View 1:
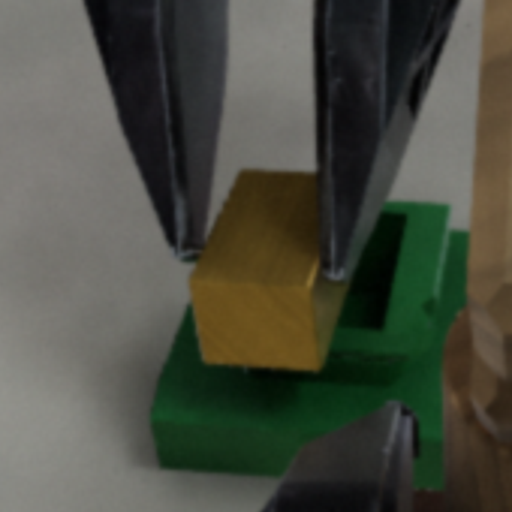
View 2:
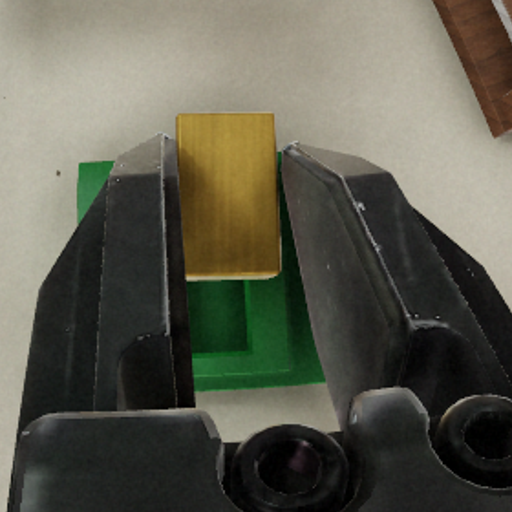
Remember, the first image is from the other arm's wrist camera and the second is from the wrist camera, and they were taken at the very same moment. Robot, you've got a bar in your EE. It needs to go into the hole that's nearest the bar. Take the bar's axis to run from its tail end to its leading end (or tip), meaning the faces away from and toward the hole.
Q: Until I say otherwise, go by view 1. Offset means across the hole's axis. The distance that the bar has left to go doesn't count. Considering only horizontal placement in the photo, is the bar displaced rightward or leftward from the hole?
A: It's displaced leftward.

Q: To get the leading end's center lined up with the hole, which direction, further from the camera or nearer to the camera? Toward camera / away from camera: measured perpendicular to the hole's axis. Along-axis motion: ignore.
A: Further

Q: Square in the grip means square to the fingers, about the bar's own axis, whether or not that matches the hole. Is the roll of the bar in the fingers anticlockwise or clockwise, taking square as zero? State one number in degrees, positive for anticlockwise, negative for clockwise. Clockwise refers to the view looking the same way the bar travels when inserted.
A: -2.6

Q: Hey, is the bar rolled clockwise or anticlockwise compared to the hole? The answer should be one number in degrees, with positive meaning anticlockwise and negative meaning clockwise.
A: -2.0

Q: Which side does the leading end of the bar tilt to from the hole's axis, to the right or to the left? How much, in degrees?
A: Right, 1.3°
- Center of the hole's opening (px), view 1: [336, 265]
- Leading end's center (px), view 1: [284, 308]
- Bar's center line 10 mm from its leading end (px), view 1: [276, 249]
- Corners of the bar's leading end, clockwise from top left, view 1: [251, 249], [359, 255], [322, 375], [201, 367]
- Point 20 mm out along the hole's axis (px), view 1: [327, 146]
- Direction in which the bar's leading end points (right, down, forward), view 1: [0.04, 0.76, 0.65]
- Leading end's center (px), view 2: [223, 205]
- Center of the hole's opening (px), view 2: [198, 279]
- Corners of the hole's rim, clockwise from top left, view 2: [145, 204], [244, 199], [254, 355], [151, 361]
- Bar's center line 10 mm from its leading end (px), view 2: [226, 196]
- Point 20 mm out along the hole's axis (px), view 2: [197, 272]
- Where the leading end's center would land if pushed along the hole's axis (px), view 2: [223, 207]
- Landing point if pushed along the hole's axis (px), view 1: [285, 319]

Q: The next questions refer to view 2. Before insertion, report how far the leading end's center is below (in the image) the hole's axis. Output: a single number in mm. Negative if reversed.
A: -12.8

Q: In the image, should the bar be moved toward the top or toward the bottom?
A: Bottom
